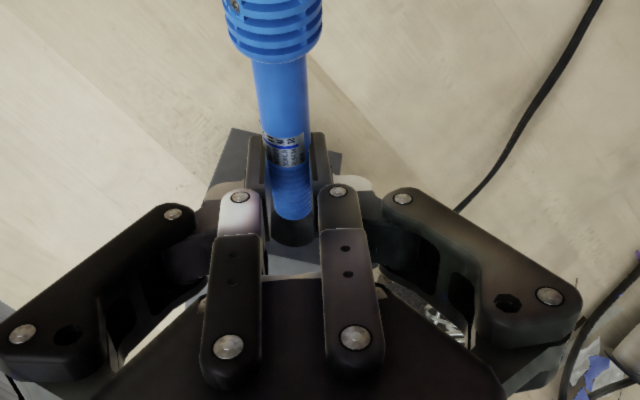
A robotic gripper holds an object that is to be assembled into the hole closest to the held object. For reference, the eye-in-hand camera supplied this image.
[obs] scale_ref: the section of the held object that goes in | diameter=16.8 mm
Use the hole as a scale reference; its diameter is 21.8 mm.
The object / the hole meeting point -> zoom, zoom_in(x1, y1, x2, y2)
zoom_in(190, 110, 400, 320)
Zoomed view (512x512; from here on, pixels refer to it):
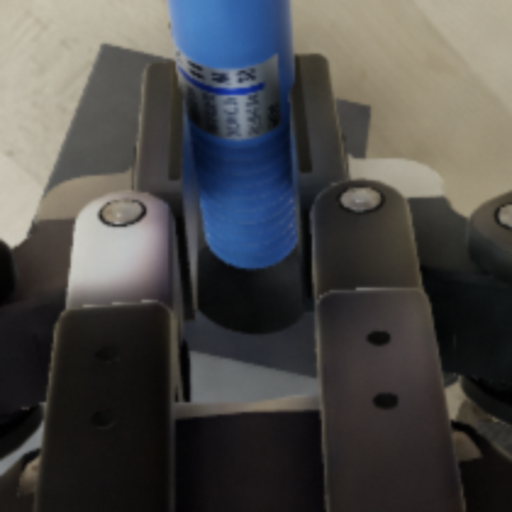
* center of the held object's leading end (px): (253, 228)
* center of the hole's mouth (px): (248, 284)
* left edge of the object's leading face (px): (206, 221)
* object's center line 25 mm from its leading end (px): (244, 143)
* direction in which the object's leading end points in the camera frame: [0.01, 0.54, 0.84]
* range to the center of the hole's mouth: 21.4 cm
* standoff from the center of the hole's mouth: 5.6 mm
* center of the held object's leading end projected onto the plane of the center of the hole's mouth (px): (247, 250)
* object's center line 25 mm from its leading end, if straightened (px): (280, 120)

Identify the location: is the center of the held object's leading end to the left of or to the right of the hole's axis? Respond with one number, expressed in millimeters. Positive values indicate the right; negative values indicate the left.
-1.7

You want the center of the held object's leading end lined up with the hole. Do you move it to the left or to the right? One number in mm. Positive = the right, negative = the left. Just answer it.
1.7

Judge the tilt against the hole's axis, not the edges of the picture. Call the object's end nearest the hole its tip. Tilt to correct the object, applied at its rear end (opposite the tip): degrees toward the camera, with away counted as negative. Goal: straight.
-14.4°

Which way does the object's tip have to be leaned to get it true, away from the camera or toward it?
Toward

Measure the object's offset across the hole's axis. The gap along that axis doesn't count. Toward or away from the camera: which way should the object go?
Toward the camera

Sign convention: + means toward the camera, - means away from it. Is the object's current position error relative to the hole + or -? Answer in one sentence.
The error is -.

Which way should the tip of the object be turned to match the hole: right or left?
Left

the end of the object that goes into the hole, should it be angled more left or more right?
left
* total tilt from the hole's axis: 17.8°
